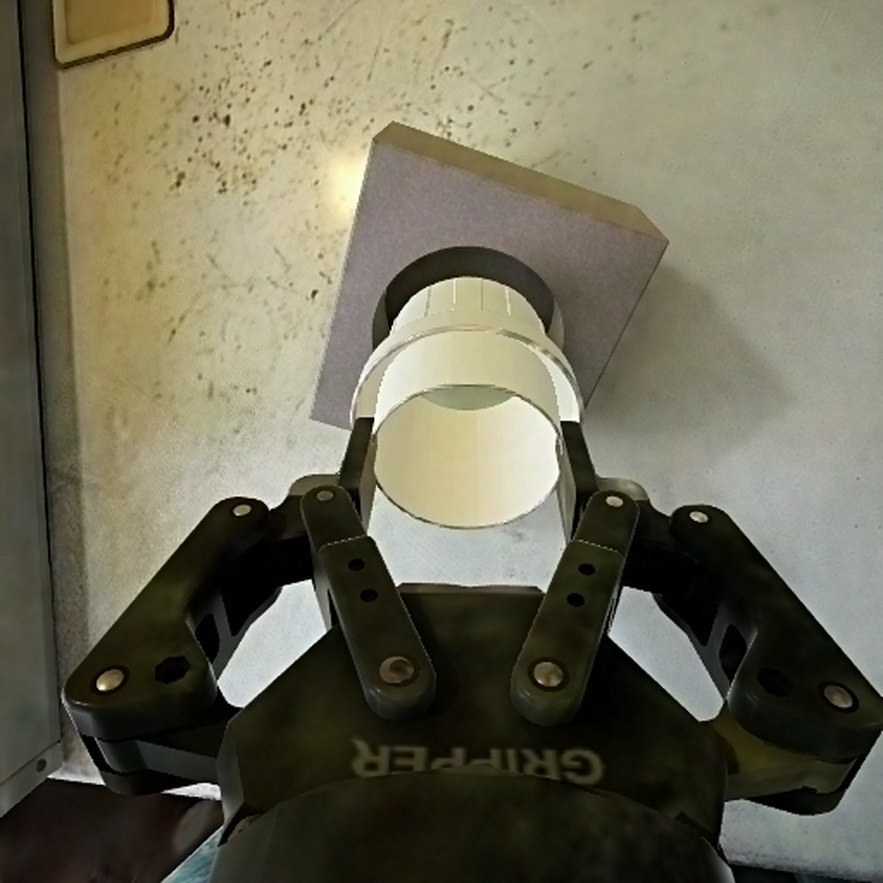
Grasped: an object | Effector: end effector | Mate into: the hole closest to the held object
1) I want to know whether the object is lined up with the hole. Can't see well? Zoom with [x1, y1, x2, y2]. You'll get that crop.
[320, 170, 640, 490]
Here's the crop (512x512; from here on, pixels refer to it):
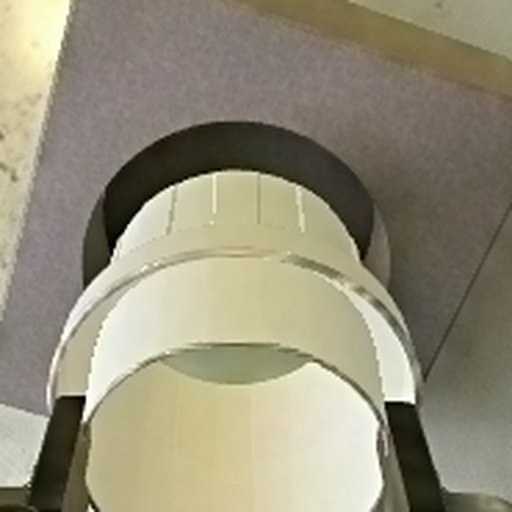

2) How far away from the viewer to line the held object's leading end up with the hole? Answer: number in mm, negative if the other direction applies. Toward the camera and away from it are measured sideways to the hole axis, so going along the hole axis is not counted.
0

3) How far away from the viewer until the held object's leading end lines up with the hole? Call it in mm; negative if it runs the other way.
0

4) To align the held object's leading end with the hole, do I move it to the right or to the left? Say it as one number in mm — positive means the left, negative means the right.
0

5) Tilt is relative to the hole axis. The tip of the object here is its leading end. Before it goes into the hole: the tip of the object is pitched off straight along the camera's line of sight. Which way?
Toward the lens

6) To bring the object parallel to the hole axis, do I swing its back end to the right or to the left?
Left

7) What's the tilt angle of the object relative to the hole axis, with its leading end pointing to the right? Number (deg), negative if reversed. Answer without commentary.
-2
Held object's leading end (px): (235,284)
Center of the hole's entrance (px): (234,275)
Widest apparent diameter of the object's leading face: 249 px
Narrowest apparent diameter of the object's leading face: 214 px
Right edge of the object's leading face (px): (360,289)
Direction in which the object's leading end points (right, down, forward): [0.04, -0.64, 0.76]
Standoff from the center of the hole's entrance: 5 mm
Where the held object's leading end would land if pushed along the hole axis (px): (235,275)
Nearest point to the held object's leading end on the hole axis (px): (233,284)
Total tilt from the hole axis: 8°
